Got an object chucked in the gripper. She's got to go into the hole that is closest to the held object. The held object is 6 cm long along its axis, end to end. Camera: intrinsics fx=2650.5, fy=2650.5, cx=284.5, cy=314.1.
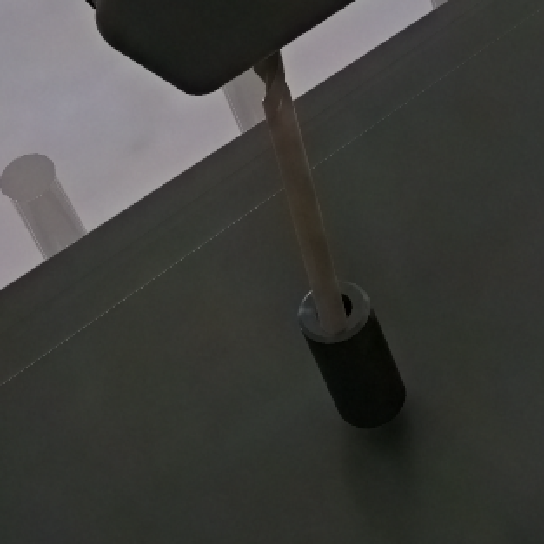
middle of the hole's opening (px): (333, 309)
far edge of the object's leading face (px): (330, 313)
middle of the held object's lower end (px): (334, 323)
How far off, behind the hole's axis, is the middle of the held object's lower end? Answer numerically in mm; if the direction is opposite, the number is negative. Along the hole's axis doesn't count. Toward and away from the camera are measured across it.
-2.1
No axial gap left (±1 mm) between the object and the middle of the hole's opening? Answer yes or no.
yes
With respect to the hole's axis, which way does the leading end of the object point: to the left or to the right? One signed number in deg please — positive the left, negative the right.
5.3
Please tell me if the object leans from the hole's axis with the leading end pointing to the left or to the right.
left
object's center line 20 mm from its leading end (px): (298, 182)
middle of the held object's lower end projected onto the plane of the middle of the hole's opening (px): (336, 328)
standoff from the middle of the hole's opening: 0.8 mm
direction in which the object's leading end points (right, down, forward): [0.16, 0.56, 0.81]
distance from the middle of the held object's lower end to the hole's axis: 2.1 mm
